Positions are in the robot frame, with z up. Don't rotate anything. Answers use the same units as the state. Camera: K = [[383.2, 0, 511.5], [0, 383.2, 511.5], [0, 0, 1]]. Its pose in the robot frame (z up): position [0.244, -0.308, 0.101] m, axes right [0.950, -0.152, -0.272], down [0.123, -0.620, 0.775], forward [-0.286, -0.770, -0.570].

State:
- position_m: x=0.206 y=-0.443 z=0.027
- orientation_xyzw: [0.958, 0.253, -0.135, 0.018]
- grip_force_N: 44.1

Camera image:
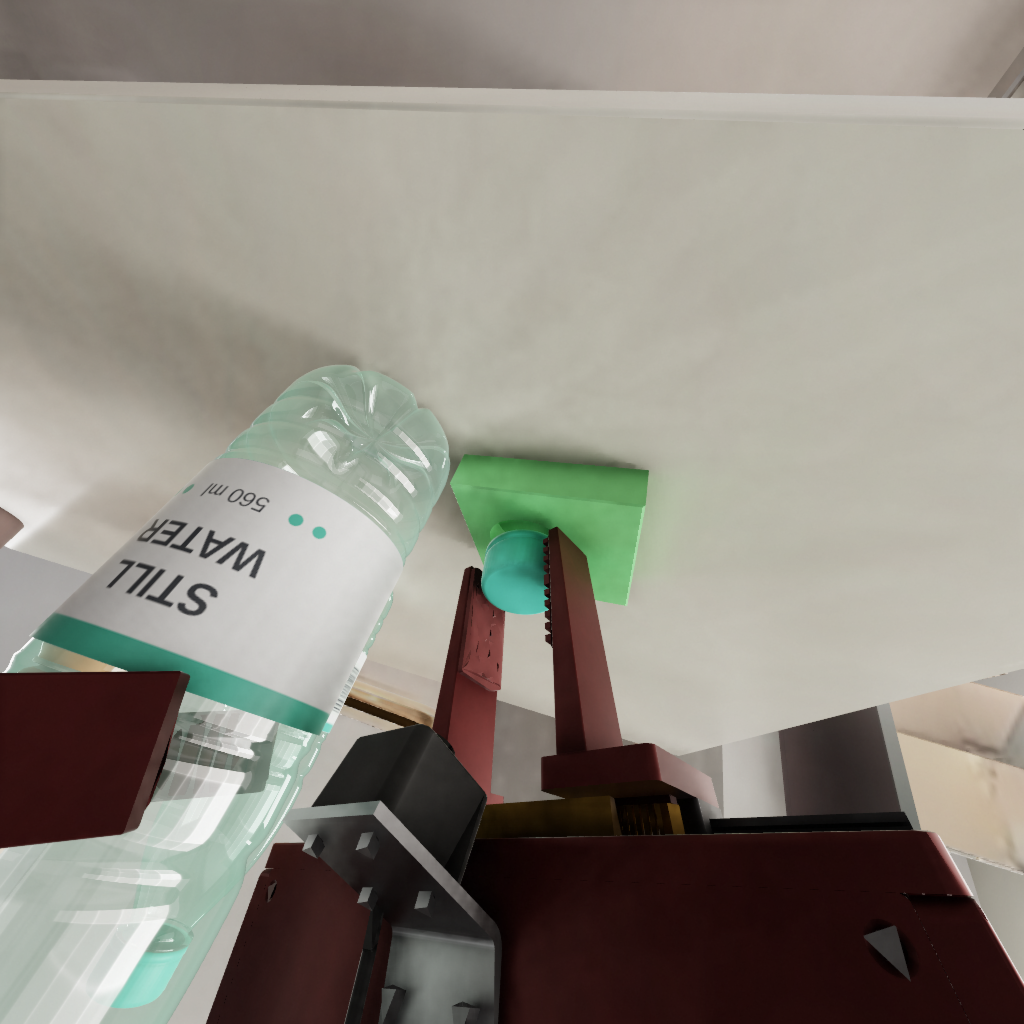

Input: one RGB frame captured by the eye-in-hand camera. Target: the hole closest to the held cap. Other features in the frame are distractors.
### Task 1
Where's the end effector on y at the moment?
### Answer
-0.443 m
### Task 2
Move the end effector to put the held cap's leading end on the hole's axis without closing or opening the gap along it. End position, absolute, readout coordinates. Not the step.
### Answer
x=0.206 y=-0.443 z=0.027
